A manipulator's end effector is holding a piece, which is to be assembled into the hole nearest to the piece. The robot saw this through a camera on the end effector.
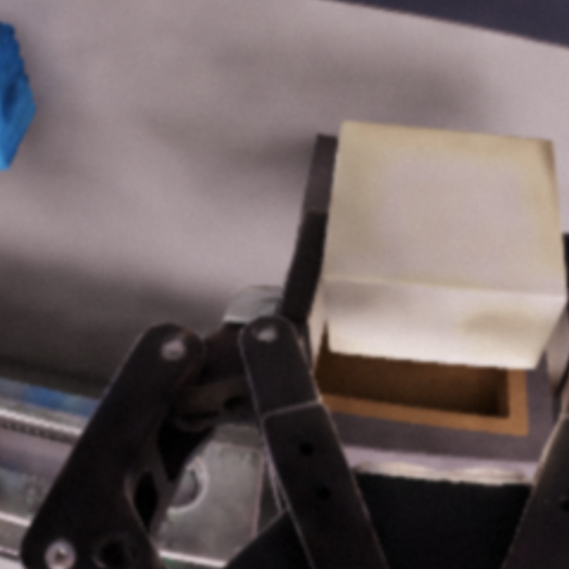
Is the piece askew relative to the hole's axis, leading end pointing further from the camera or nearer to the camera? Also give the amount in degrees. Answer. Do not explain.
Further, 5 deg

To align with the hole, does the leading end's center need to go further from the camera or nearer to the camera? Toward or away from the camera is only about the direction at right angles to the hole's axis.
Nearer

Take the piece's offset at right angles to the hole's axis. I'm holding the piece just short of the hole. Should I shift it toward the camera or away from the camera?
I should shift it toward the camera.
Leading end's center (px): (434, 286)
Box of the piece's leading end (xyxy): [326, 208, 534, 370]
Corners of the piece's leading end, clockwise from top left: (344, 208), (529, 224), (534, 370), (326, 356)
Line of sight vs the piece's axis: 29 deg
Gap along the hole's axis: 23 mm
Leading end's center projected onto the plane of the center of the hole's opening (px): (418, 325)
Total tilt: 7 deg
